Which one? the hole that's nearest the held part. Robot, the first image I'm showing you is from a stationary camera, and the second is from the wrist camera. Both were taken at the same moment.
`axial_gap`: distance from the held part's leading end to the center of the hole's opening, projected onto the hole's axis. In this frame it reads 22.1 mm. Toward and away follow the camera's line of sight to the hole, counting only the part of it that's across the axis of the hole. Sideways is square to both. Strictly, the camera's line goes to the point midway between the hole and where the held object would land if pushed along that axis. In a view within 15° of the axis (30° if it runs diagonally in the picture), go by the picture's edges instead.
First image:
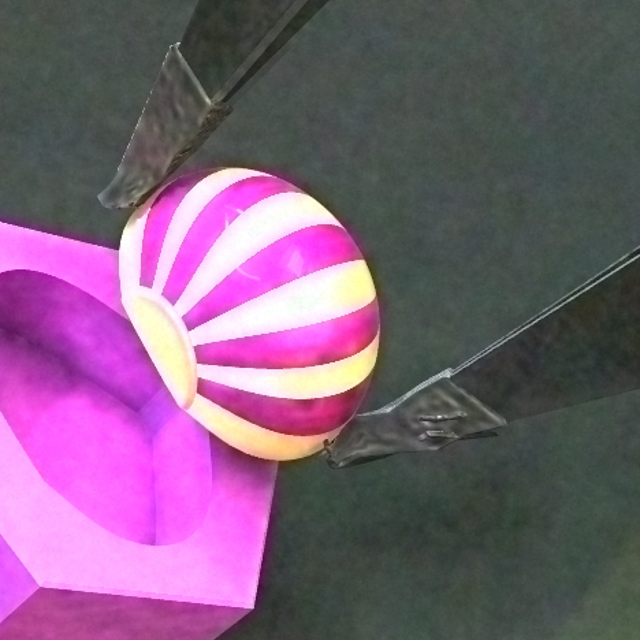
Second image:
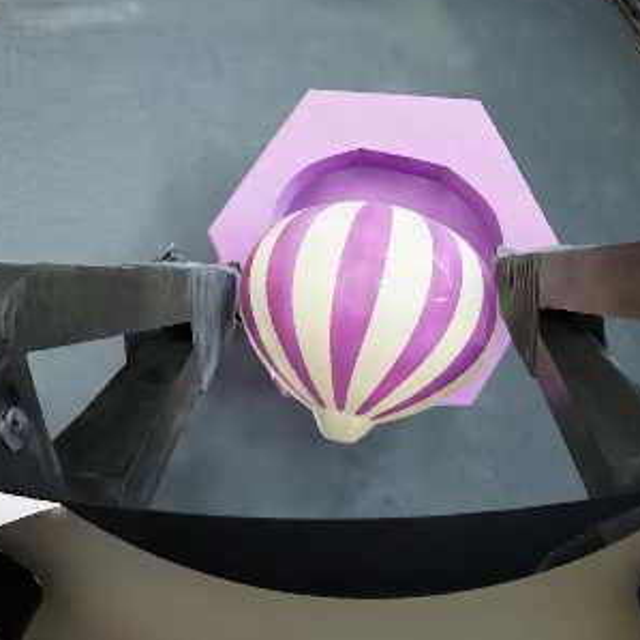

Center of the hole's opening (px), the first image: (96, 401)
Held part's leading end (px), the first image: (236, 323)
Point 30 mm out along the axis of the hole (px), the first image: (192, 306)
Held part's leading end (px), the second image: (367, 316)
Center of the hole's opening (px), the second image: (386, 243)
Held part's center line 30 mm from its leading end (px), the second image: (363, 263)
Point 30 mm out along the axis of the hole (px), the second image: (393, 224)
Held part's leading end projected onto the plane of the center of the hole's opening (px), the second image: (366, 317)
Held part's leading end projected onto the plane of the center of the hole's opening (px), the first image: (166, 390)

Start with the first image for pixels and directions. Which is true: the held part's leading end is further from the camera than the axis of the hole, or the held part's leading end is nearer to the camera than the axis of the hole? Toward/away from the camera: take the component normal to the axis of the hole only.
Further

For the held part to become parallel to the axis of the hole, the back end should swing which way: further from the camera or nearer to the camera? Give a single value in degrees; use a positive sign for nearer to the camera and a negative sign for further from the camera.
-17

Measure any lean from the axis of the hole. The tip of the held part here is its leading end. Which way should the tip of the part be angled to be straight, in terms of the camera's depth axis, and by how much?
Toward the camera, 17°

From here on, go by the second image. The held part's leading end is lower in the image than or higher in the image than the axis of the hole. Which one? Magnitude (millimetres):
Lower, 19 mm
